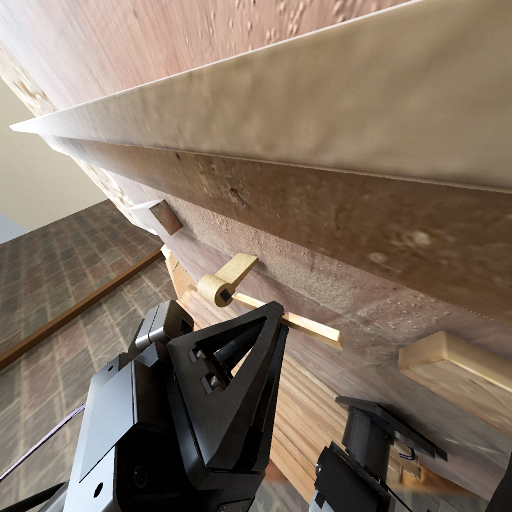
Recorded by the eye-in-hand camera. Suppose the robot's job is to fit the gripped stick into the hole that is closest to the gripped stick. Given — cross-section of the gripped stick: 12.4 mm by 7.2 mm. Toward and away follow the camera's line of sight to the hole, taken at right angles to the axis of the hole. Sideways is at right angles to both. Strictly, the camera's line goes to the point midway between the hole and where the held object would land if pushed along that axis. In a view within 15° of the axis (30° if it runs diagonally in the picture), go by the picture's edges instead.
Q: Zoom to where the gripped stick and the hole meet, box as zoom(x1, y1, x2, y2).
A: zoom(200, 250, 300, 350)
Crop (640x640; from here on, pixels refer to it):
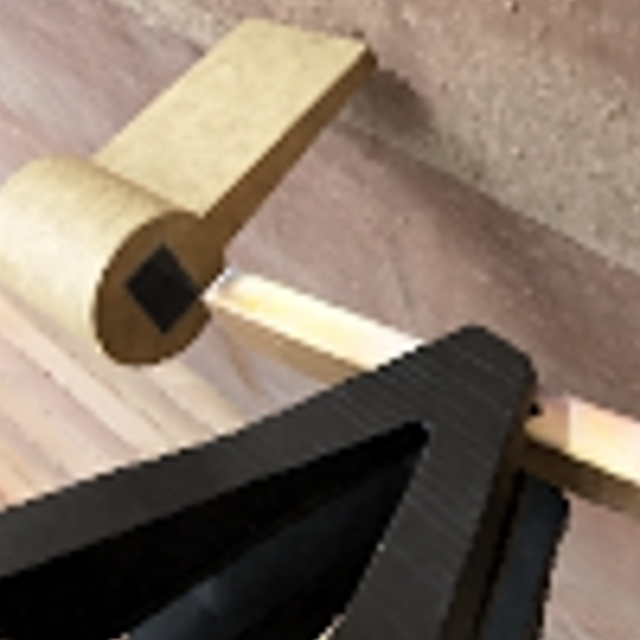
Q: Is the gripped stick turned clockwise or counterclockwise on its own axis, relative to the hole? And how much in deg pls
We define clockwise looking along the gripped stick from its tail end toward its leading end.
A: Unclear from this view: somewhere between 22° clockwise and 8° counterclockwise. A closer look or another angle would help.
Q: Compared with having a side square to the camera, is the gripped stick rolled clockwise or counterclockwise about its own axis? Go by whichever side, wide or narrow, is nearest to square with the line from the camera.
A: clockwise
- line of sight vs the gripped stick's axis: 46°
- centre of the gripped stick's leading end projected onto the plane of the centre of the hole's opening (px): [178, 275]
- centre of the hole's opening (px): [163, 289]
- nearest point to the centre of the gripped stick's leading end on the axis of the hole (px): [213, 319]
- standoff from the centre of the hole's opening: 14 mm
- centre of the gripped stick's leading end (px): [228, 303]
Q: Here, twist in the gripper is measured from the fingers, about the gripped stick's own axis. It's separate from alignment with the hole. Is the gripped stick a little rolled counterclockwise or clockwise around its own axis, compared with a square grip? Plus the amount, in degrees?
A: Unclear from this view: somewhere between 5° clockwise and 24° counterclockwise. I'd look again from closer, or from another side.
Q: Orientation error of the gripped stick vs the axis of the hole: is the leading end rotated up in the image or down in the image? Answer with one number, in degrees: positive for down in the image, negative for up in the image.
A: 5
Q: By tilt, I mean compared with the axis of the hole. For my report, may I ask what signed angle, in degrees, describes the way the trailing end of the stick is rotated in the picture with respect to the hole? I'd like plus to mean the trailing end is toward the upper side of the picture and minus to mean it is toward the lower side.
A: +5°
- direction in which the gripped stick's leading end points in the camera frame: [-0.75, -0.09, 0.65]
